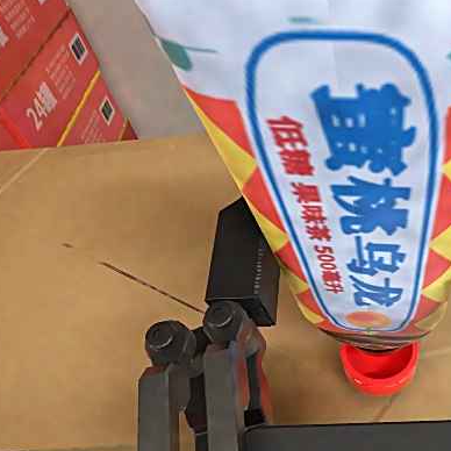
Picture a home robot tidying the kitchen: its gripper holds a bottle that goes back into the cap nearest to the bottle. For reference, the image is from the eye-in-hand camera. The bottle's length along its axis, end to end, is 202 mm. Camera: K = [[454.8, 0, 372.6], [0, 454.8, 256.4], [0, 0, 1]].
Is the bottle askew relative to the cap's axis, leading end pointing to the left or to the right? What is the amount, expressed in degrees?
1 degree right
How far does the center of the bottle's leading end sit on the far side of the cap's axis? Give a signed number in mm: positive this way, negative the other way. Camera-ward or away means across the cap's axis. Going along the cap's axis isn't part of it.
+8.6
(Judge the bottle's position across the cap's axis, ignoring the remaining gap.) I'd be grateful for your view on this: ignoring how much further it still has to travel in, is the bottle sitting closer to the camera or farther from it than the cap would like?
farther
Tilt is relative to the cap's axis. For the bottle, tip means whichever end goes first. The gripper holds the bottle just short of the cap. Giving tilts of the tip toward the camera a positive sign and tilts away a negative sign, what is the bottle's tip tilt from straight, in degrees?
-10°
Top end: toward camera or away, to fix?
away
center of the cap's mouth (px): (379, 347)
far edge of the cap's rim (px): (378, 318)
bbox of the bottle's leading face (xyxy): [346, 293, 412, 356]
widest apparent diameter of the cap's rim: 67 px
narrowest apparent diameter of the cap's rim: 60 px
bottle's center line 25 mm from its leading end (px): (377, 305)
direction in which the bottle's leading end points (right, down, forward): [0.03, 0.47, 0.88]
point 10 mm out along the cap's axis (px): (378, 337)
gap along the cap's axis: 8.5 mm
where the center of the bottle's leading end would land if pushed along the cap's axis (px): (379, 332)
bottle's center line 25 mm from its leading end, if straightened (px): (378, 296)
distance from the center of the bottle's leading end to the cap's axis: 8.7 mm
